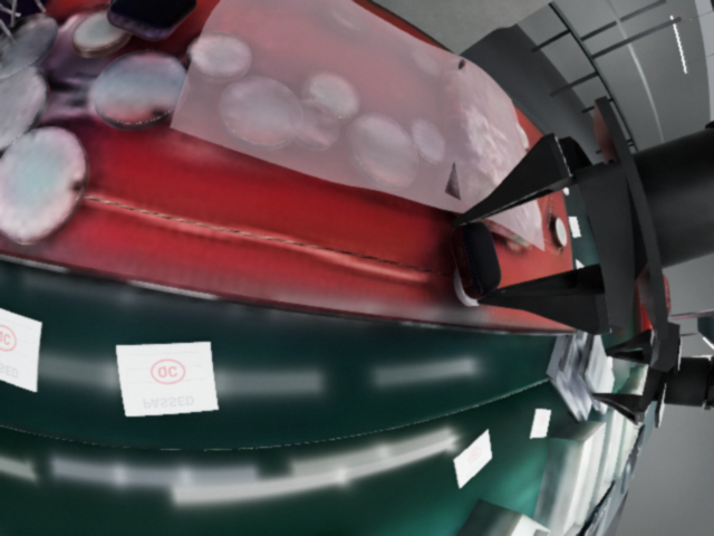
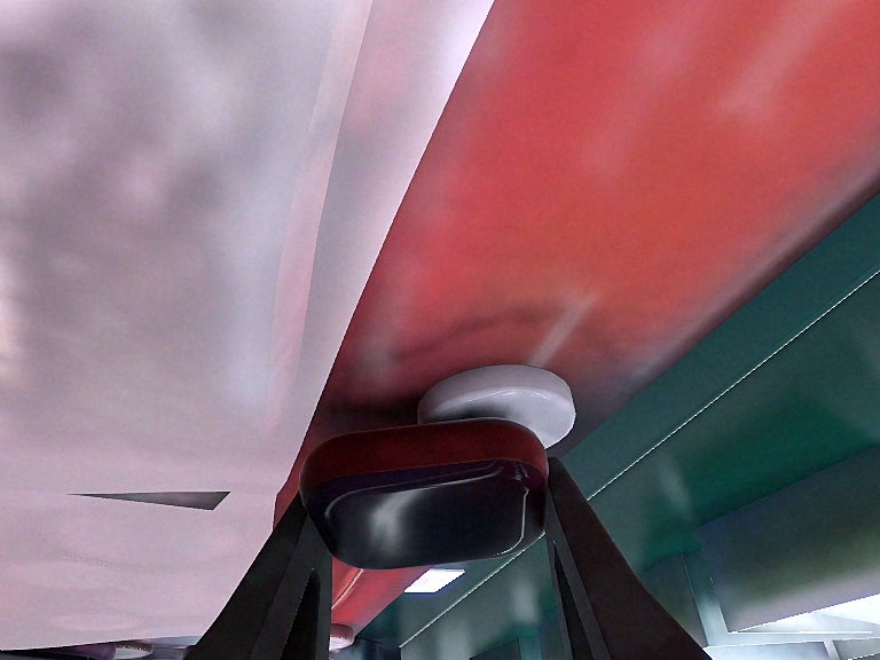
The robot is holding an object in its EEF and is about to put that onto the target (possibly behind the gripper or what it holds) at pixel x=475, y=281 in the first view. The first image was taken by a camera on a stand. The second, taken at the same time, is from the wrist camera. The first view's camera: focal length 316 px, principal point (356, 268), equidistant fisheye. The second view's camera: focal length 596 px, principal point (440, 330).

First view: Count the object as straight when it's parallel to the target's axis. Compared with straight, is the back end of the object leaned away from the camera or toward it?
Away from the camera

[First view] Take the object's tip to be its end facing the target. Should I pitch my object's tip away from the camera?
Yes.

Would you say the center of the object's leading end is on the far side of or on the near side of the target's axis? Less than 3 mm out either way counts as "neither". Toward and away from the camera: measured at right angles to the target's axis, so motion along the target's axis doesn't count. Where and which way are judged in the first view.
Near side

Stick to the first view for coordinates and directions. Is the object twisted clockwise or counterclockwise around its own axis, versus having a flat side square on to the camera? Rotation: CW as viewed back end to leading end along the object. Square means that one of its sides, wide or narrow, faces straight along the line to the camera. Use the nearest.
Counterclockwise
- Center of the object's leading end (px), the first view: (469, 260)
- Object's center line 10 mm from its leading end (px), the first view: (483, 257)
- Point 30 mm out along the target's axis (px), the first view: (516, 274)
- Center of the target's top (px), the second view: (497, 431)
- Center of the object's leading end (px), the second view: (427, 470)
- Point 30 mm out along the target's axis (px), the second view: (521, 601)
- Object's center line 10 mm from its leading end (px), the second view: (430, 519)
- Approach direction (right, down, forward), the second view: [-0.07, -0.81, 0.59]
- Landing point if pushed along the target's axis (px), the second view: (426, 452)
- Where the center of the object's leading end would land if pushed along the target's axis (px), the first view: (464, 261)

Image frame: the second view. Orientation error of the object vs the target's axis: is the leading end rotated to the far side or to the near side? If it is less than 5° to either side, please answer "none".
Far side

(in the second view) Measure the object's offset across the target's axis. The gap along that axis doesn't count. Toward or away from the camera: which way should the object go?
Toward the camera

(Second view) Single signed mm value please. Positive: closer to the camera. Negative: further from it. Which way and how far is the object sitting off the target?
-6.2
